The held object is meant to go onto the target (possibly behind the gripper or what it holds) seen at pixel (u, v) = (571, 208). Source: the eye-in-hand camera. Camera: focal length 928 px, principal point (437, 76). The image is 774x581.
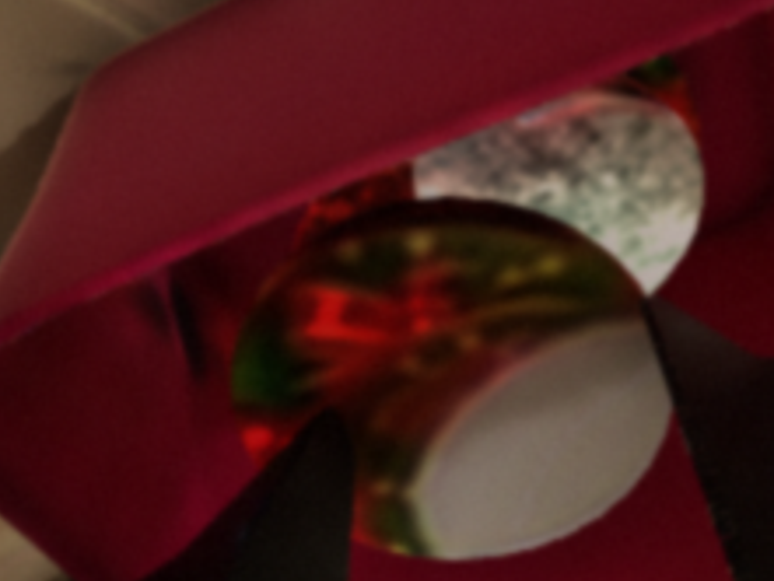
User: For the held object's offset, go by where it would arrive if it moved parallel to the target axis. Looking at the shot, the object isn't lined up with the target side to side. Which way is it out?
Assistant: Left
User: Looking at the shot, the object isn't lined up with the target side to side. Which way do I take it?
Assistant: Right
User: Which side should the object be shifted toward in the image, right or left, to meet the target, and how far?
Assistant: Right, 23.8 mm
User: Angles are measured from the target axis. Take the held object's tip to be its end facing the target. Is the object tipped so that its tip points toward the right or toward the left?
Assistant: Its tip points toward the right.
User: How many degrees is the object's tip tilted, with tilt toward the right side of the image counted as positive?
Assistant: 9.3°
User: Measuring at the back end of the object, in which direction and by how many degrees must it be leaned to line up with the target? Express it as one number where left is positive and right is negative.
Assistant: -9.3°
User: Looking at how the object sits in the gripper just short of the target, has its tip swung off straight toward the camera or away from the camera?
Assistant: Its tip has swung 10.1° away from the camera.
